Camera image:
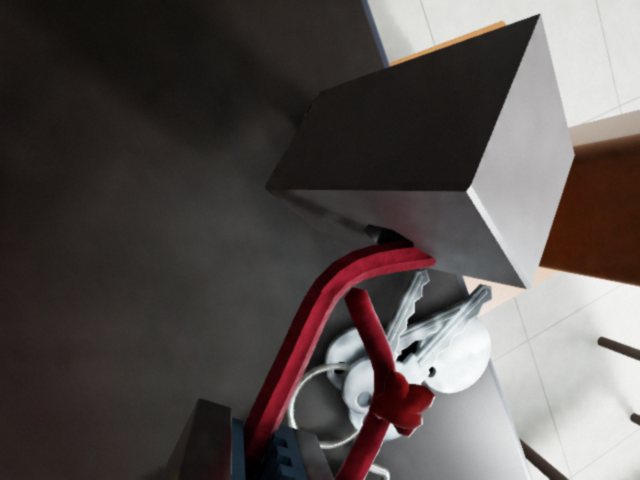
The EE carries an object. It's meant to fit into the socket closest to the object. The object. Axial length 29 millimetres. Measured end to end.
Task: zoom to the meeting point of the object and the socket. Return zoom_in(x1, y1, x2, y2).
zoom_in(160, 170, 470, 480)
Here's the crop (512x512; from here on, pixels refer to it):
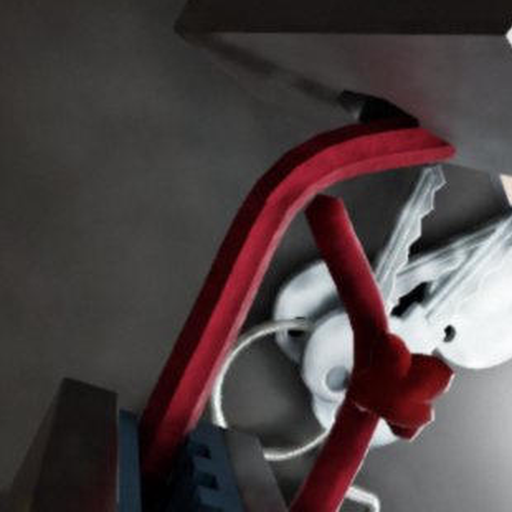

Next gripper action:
Tilt the object's back end 5.5 degrees closer to the camera, pivoting on its leading end. Move the object 6.6 mm right. Then guide it straight in.

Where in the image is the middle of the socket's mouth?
(378, 114)

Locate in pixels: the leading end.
(279, 181)

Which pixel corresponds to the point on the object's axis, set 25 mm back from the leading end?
(173, 406)

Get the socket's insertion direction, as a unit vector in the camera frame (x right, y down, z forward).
[0.44, -0.87, 0.23]

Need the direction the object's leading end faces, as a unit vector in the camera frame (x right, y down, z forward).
[0.43, -0.89, 0.14]

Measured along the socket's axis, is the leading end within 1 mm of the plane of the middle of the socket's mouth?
no

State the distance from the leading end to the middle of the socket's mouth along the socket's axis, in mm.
11.7 mm

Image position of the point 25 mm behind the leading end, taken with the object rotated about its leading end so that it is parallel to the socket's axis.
(166, 413)

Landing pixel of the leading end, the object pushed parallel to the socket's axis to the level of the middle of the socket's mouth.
(325, 88)
